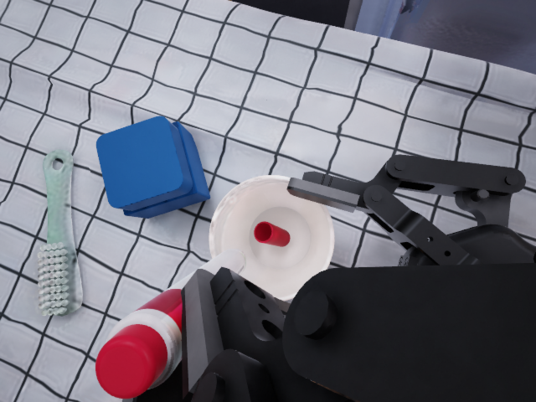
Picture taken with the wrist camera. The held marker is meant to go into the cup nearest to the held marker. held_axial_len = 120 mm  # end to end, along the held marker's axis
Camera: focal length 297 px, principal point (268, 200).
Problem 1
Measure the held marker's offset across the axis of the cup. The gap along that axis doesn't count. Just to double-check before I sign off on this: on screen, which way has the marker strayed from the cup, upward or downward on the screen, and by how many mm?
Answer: Downward, 12 mm

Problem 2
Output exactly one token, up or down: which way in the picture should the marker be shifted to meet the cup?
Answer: up

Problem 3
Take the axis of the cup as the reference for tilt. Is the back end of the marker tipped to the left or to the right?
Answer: right

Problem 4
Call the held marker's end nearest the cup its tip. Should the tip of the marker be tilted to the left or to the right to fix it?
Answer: The tip should be tilted to the right.

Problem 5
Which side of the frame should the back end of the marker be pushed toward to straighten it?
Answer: Left

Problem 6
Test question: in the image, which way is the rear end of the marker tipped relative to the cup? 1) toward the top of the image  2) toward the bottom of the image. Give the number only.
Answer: 2

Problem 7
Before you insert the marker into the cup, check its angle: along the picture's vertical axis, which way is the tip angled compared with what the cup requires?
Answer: Up

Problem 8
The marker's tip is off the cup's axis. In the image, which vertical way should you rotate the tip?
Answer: Down

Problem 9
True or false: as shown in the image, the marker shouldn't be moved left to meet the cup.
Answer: True

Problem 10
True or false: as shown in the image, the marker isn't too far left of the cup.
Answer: False

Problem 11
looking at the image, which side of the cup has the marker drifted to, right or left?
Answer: left
